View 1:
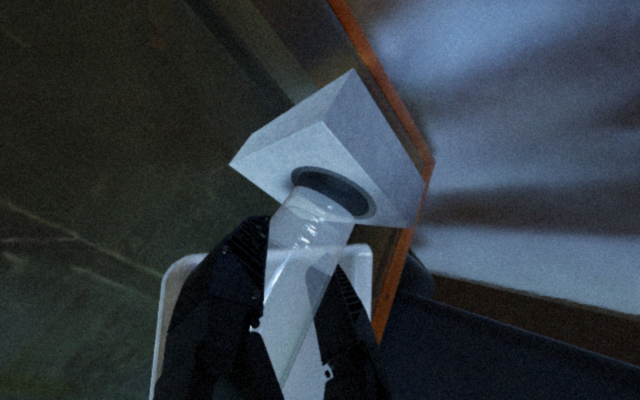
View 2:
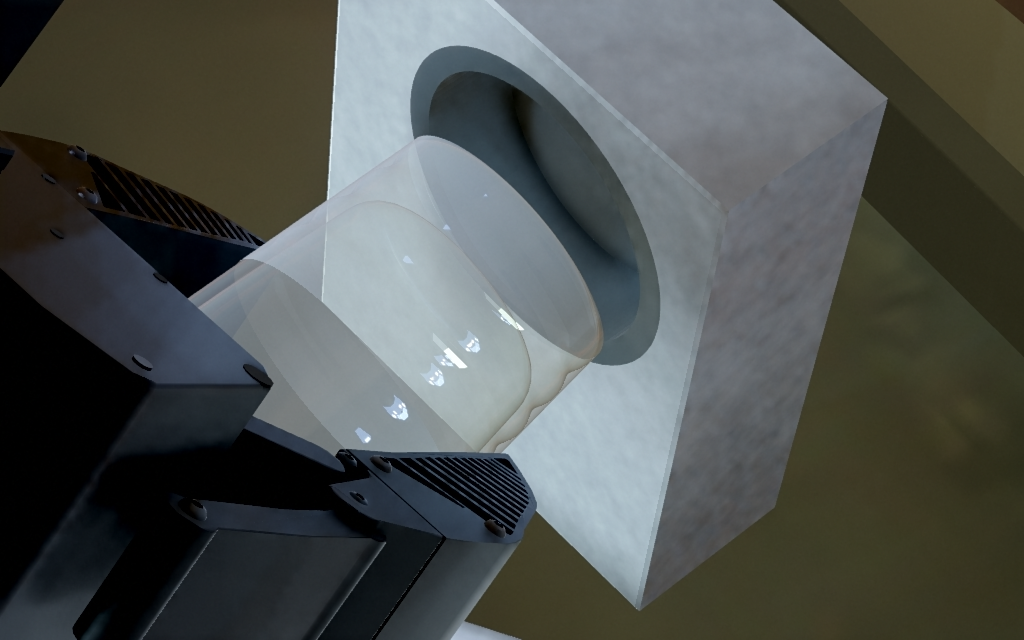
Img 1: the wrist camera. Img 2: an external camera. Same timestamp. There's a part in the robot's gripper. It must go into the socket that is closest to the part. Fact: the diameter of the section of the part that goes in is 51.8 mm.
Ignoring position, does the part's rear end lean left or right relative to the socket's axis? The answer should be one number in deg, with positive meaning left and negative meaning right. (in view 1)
+4.4
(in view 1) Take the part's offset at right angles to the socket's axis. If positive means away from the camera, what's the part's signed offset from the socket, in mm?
+4 mm
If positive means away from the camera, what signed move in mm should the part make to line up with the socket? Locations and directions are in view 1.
-4 mm
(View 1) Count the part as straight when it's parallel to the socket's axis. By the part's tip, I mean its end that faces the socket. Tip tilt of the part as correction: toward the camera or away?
As correction, the tip should be tilted 8.7° away from the camera.
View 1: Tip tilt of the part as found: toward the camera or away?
As found, the tip is tilted 8.7° toward the camera.
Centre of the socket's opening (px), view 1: (331, 196)
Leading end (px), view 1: (325, 204)
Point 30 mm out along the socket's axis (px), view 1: (313, 234)
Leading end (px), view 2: (508, 244)
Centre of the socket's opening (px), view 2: (531, 208)
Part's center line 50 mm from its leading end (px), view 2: (295, 426)
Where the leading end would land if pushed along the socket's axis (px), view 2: (534, 227)
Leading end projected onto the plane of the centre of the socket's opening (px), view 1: (328, 197)
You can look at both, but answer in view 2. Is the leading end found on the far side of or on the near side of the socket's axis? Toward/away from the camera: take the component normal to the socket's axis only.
Far side
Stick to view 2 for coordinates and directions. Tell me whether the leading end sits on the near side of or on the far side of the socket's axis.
Far side
